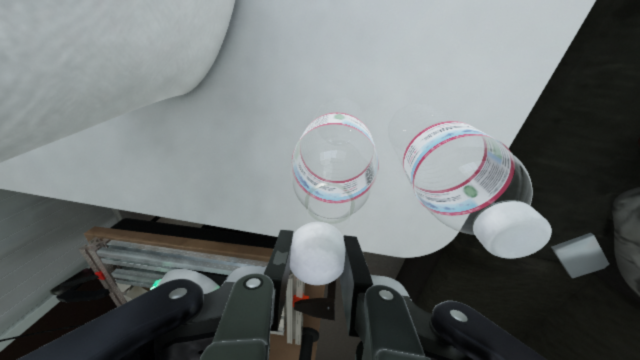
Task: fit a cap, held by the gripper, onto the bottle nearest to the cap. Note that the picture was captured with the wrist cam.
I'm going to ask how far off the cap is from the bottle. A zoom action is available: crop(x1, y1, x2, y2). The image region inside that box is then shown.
crop(260, 170, 400, 310)
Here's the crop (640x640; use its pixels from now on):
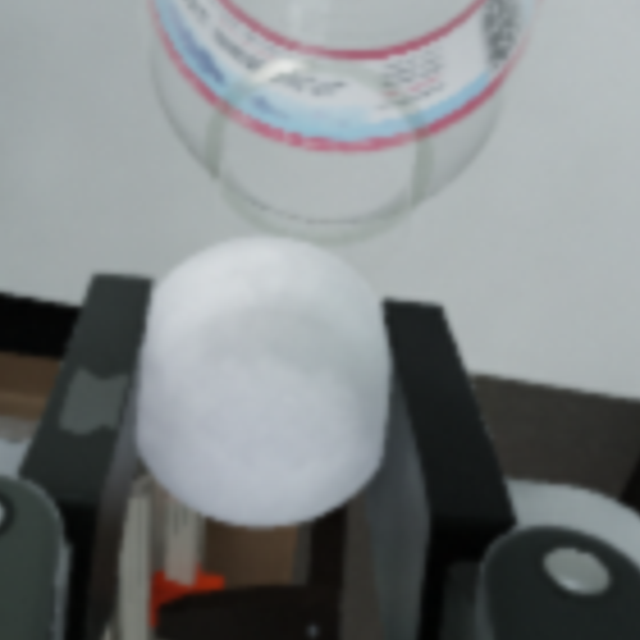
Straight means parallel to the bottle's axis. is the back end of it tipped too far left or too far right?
right
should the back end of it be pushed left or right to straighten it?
left
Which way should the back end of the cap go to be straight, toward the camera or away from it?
Away from the camera, by 19°.
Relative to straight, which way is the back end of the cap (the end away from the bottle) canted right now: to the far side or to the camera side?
Camera side
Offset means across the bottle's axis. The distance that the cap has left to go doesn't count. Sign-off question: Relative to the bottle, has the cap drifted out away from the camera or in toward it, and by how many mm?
Out away from the camera, 14.1 mm
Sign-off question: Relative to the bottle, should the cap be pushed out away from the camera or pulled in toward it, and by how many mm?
In toward the camera, 14.1 mm
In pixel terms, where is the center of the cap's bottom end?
(263, 354)
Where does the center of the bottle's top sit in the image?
(311, 212)
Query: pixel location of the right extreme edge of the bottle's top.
(411, 227)
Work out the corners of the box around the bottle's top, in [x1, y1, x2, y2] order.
[212, 128, 412, 288]
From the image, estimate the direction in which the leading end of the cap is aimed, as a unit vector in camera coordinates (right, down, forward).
[-0.01, -0.19, 0.98]
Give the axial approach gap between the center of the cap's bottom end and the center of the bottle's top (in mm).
8.5 mm
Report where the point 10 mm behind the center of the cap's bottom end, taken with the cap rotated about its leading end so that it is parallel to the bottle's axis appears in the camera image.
(251, 428)
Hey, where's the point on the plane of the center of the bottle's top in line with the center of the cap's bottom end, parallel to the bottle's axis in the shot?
(272, 300)
